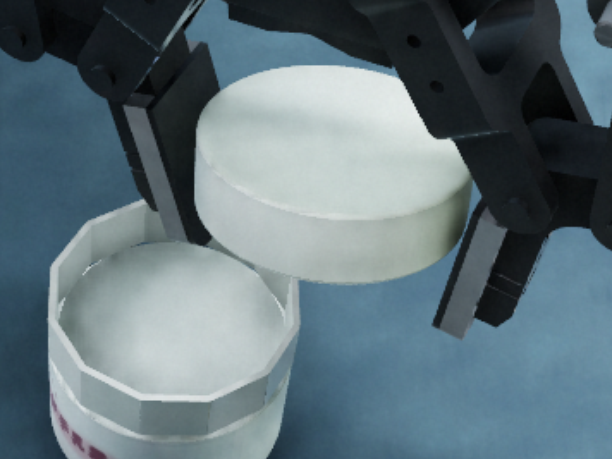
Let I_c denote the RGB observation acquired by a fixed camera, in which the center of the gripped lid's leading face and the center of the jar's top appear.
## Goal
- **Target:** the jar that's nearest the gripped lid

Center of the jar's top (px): (175, 296)
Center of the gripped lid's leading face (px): (331, 203)
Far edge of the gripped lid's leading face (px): (338, 131)
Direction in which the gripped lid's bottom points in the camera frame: [-0.12, 0.78, 0.62]
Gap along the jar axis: 25.9 mm
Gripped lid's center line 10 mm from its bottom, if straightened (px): (337, 170)
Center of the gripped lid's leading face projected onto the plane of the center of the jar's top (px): (316, 281)

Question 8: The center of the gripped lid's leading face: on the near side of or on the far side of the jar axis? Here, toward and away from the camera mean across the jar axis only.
Far side

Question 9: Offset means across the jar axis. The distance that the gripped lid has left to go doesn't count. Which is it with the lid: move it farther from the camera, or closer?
Move it closer to the camera, 8.7 mm.

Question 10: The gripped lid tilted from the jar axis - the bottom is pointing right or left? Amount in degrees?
Right, 3.1°

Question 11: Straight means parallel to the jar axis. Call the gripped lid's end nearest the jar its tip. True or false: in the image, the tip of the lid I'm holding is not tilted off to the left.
True

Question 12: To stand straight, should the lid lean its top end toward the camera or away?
toward

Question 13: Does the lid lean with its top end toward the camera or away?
away
